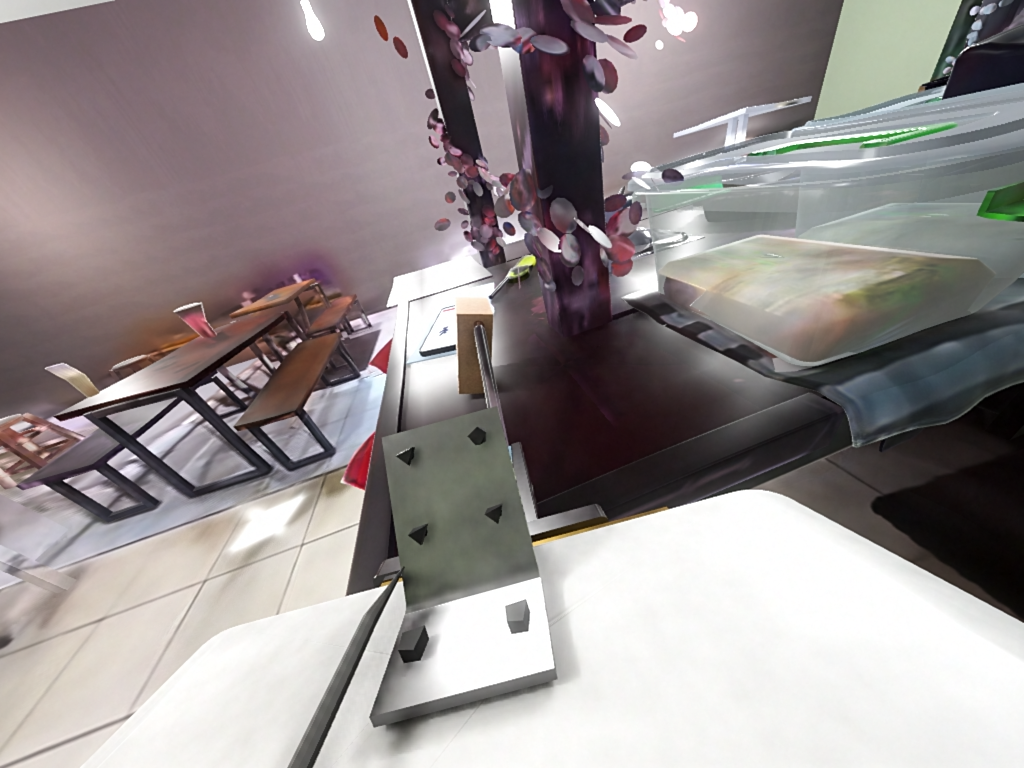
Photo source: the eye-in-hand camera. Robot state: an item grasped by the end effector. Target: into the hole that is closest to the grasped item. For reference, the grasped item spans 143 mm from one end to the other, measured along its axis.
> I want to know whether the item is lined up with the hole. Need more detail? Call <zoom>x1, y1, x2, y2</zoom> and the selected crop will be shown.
<zoom>430, 280, 530, 380</zoom>
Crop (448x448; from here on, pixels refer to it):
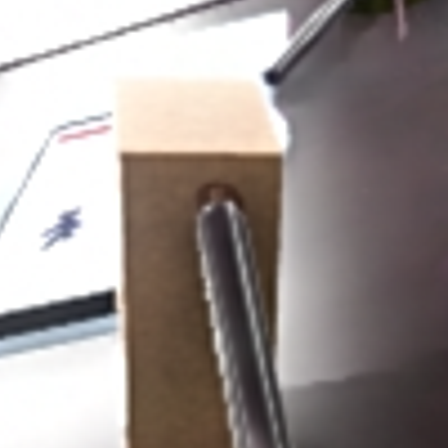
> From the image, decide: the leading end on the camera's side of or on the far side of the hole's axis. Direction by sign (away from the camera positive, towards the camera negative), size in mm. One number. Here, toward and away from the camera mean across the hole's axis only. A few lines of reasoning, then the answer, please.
Leading end at (219, 215), hole at (217, 207)
Gap along the axis ≈ 5.9 mm
Pushed straight in, it lands at (216, 204)
Its miss has a component of 3.4 px towards the camera
Scale that way ≈ 5.15 px/mm
Offset = 3.4 / 5.15 = 0.7 mm
=> -0.7
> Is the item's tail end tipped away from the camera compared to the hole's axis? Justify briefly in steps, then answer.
If it were straight, the item would be seen about 21° from end-on
It's seen about 46° from end-on
Its tail end leans 46 - 21 = 25° away from the camera, so its leading end points towards the camera
=> Yes
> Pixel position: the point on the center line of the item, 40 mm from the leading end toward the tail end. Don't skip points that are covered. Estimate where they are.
(252, 388)
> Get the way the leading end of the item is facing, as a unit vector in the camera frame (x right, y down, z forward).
[-0.20, -0.82, 0.54]
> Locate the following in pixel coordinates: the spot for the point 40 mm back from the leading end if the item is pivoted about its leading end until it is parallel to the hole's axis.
(241, 308)
